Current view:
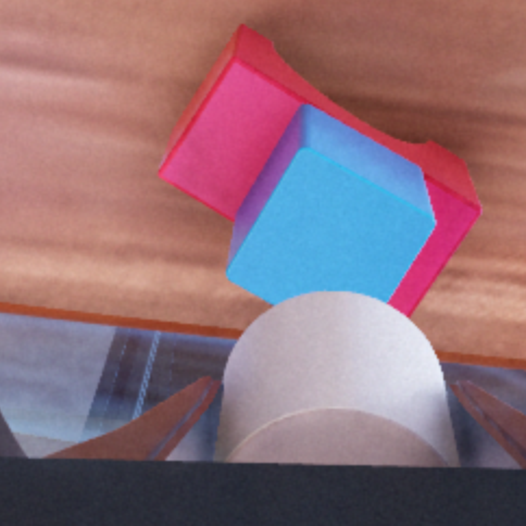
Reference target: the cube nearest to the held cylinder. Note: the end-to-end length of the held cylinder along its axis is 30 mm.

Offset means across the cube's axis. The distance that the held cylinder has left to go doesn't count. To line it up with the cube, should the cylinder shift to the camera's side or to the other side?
the other side
